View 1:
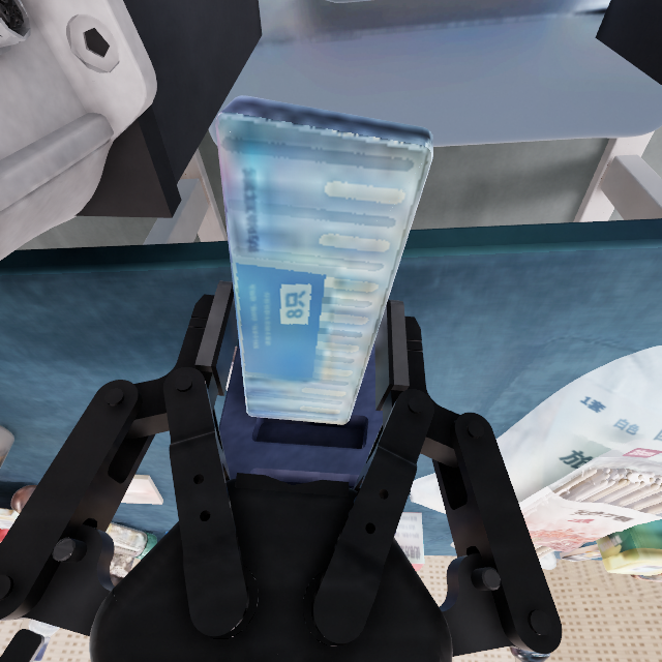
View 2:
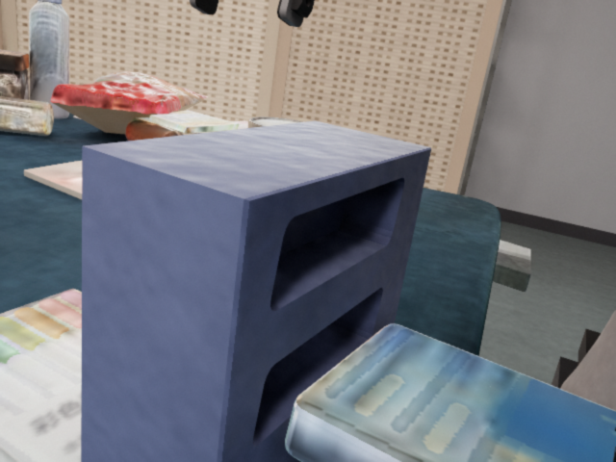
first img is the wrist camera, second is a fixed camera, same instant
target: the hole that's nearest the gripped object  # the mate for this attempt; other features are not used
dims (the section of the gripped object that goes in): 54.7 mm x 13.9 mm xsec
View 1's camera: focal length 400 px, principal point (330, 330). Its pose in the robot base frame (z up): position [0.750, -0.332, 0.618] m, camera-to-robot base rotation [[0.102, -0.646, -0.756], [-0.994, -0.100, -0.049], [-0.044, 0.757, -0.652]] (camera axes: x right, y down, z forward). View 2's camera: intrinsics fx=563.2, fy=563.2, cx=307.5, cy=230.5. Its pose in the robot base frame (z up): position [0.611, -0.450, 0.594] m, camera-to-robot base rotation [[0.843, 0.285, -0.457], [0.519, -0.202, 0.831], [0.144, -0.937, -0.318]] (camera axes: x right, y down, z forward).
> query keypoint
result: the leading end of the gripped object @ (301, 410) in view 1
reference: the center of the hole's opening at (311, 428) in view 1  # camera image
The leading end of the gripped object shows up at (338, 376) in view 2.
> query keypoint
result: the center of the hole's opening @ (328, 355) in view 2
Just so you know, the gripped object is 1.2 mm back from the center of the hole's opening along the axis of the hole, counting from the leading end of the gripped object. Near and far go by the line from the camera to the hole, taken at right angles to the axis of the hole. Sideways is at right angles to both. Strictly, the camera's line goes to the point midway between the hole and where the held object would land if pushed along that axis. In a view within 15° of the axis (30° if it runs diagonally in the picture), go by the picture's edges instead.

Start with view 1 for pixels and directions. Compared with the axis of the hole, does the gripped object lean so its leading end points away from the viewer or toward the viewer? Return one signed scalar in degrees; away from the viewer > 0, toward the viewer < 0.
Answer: 0
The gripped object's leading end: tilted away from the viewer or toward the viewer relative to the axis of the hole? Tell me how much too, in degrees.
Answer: 0 degrees
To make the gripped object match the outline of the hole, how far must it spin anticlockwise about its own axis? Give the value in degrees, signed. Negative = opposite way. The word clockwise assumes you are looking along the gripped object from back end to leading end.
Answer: 0
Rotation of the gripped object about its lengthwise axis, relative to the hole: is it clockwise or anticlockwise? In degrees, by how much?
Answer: 0 degrees
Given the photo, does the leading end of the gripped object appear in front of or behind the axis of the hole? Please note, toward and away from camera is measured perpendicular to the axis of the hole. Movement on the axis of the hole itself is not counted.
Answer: Behind
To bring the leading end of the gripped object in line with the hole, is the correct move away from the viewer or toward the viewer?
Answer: Toward
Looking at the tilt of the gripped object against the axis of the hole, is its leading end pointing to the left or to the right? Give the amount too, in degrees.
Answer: Left, 1 degree
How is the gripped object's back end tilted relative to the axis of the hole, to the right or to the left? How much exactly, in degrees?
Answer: Right, 1 degree
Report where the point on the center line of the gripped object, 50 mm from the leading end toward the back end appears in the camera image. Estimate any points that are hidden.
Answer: (307, 354)
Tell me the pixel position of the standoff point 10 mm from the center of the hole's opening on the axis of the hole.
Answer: (313, 418)
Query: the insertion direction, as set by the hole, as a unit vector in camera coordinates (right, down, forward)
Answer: [-0.10, 0.65, 0.76]
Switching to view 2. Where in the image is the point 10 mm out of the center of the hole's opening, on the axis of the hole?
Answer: (363, 371)
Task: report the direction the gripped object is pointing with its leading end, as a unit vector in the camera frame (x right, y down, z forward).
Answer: [-0.84, -0.29, 0.47]
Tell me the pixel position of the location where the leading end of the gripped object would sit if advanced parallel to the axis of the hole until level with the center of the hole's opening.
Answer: (335, 374)
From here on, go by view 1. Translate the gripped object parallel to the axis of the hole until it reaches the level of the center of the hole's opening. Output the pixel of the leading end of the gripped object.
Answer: (300, 412)
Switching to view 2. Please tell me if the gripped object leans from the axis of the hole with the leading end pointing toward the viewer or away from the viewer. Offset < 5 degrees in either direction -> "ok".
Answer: ok
